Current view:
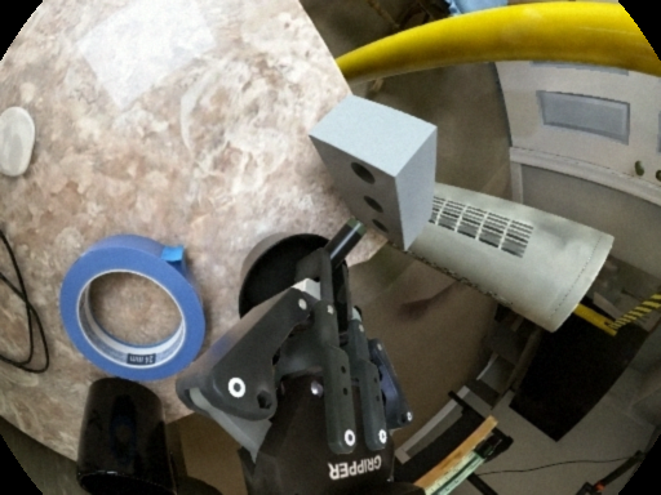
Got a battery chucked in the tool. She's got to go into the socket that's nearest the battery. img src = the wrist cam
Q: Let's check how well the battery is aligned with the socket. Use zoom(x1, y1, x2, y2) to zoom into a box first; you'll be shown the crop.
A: zoom(290, 150, 420, 280)
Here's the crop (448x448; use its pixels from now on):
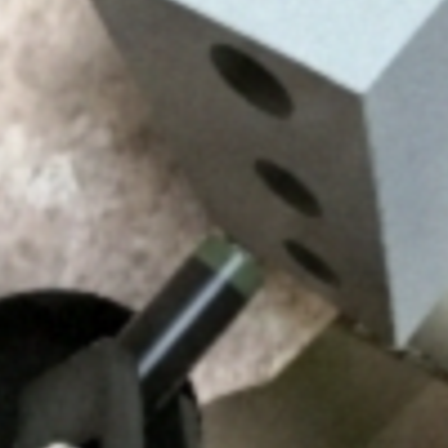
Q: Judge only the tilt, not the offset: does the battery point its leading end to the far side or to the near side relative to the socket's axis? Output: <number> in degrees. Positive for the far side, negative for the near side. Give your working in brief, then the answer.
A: If it were straight, the battery would be seen about 78° from end-on
It's seen about 80° from end-on
Its rear end leans 80 - 78 = 2° to the far side, so its leading end points to the near side
Final answer: -2
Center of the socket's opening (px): [287, 188]
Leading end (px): [241, 251]
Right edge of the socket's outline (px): [321, 216]
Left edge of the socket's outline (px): [253, 160]
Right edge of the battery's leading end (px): [271, 276]
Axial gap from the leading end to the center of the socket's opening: 12.3 mm
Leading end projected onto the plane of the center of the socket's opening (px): [283, 201]
